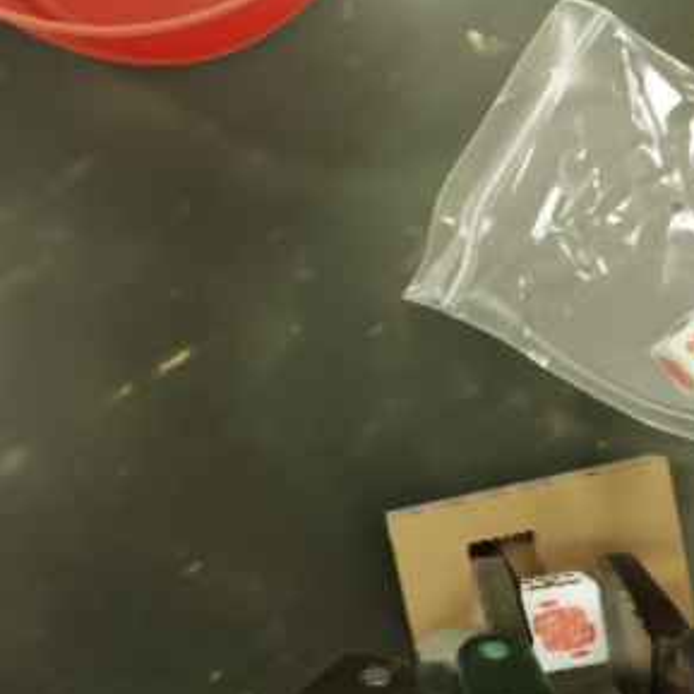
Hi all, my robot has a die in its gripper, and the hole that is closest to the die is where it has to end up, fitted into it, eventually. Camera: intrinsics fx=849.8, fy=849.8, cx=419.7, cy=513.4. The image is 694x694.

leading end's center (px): (549, 612)
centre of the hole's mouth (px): (509, 571)
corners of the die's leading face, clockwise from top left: (506, 581), (581, 568), (592, 643), (518, 656)
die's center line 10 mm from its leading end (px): (559, 622)
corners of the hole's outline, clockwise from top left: (466, 544), (537, 528), (551, 599), (481, 614)
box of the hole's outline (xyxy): [466, 528, 551, 614]
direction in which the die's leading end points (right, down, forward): [-0.04, -0.08, 1.00]
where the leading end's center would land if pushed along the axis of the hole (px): (528, 587)
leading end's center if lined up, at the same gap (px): (528, 594)

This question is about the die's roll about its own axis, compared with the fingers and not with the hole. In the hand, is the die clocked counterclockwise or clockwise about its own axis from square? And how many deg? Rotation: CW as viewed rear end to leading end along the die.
8° counterclockwise

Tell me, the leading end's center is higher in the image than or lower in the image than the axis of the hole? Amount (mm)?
4.0 mm lower

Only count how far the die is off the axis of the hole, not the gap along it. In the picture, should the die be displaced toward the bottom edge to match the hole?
No

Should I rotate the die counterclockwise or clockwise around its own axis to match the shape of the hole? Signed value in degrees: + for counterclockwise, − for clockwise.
3
